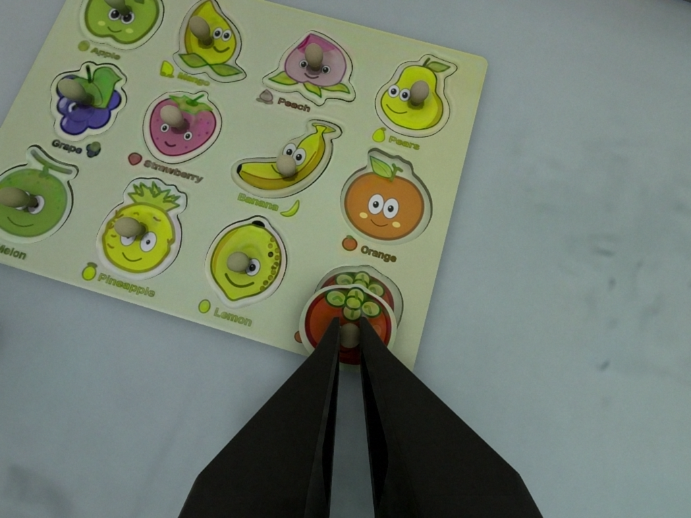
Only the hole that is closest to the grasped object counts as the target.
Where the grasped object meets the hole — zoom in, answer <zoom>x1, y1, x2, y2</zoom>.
<zoom>240, 240, 430, 430</zoom>
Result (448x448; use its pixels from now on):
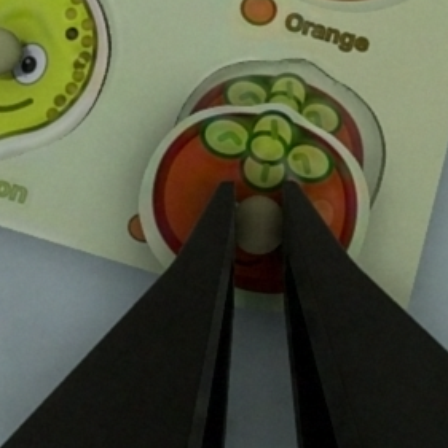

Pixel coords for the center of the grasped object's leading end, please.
(253, 199)

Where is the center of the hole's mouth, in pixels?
(277, 154)

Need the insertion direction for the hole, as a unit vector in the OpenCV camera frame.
[-0.01, 0.11, 0.99]

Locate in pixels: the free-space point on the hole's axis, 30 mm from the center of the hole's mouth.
(288, 172)

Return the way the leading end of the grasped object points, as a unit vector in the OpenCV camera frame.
[0.00, 0.11, 0.99]

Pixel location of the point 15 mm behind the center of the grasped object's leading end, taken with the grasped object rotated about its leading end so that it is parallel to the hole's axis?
(255, 215)

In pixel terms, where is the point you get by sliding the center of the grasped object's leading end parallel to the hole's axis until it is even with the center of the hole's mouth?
(253, 195)

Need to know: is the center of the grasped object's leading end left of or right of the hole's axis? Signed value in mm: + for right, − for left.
-6.2

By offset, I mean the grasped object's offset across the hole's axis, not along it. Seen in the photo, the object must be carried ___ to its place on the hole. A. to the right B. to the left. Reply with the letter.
A

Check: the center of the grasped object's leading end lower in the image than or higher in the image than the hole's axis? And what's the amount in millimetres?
lower, 10.2 mm

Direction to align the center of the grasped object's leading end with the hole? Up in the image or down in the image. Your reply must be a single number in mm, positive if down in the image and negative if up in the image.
-10.2
